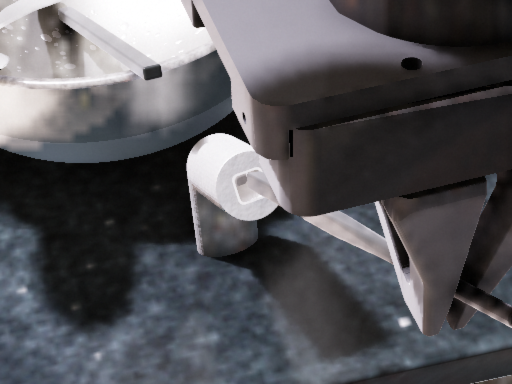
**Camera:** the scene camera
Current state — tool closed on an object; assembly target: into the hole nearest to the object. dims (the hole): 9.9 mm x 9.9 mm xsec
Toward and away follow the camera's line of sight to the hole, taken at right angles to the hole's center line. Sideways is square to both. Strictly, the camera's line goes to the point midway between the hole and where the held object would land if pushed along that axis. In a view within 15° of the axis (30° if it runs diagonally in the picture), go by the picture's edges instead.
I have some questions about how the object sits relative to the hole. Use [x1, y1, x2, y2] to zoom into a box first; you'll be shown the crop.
[190, 110, 300, 220]
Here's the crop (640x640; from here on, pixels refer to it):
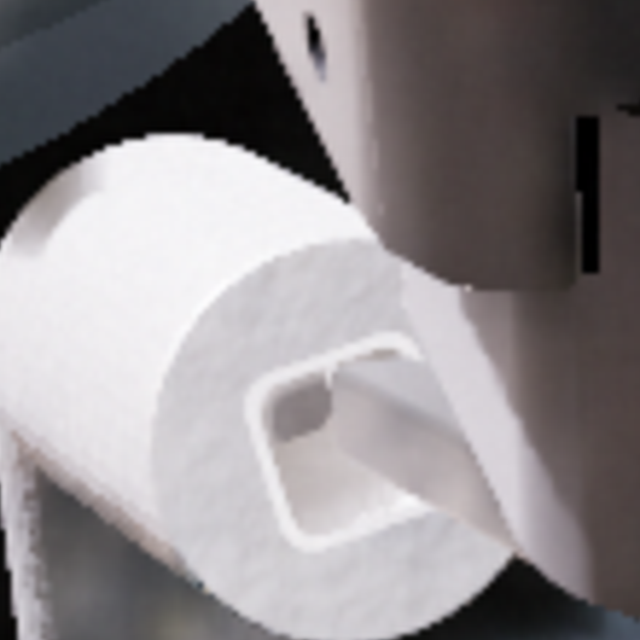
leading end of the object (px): (377, 407)
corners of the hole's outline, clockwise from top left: (251, 392), (402, 339), (450, 490), (299, 544)
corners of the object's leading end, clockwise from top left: (325, 365), (419, 353), (429, 448), (334, 461)
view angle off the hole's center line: 16°
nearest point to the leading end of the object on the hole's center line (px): (396, 470)
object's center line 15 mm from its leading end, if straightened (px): (438, 443)
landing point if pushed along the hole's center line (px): (332, 379)
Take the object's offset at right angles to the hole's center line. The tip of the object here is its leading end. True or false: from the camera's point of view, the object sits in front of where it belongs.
True
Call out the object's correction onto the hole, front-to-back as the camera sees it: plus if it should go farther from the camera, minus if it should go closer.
+3.1 mm
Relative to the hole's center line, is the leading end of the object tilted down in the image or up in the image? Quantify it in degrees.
down, 1°
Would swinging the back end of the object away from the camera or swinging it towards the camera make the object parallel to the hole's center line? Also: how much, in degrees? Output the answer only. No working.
away, 1°
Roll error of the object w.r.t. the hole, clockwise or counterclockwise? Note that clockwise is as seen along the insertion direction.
clockwise
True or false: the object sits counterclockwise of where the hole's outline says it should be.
False.
